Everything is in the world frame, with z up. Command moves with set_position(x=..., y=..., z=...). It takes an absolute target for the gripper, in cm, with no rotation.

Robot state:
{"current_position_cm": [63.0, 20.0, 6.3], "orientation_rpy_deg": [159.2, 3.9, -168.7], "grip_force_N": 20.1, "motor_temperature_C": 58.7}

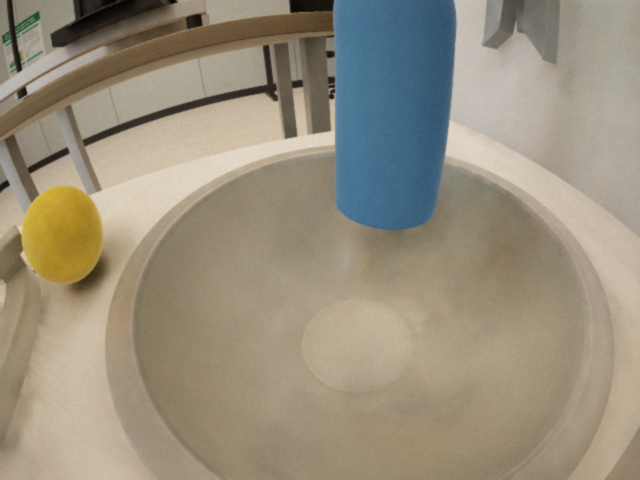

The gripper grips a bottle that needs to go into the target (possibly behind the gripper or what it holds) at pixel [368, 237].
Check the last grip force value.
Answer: 20.1 N
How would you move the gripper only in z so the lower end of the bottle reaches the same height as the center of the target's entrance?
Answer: set_position(x=63.0, y=20.0, z=5.9)
